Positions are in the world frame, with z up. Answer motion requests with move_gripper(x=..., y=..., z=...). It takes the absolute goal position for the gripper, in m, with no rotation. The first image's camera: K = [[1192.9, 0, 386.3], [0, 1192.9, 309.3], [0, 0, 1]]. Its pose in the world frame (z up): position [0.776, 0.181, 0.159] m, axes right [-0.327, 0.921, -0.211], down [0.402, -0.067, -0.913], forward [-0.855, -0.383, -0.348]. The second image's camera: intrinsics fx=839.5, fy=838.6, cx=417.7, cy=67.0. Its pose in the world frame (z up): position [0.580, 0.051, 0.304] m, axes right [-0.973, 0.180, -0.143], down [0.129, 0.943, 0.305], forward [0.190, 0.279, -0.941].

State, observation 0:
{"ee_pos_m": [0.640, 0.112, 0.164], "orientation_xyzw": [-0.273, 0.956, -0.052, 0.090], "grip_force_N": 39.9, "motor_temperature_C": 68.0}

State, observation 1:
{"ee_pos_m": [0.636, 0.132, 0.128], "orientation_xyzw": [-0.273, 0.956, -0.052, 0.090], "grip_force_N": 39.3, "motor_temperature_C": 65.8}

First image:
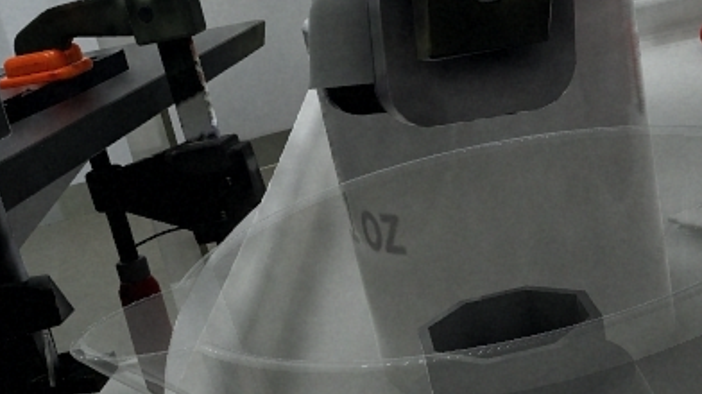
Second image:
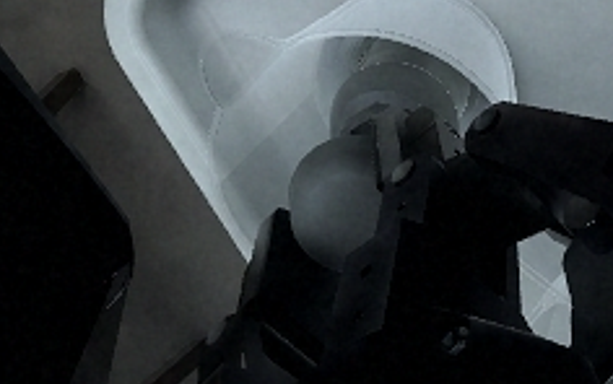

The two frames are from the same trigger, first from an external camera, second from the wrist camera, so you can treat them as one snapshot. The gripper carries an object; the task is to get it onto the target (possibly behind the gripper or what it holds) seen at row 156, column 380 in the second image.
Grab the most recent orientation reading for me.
[-0.273, 0.956, -0.052, 0.090]
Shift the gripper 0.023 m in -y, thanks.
move_gripper(x=0.636, y=0.109, z=0.128)
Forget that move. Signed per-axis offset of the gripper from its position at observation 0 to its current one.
[-0.004, 0.020, -0.036]
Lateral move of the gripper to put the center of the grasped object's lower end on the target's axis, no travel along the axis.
move_gripper(x=0.638, y=0.136, z=0.128)
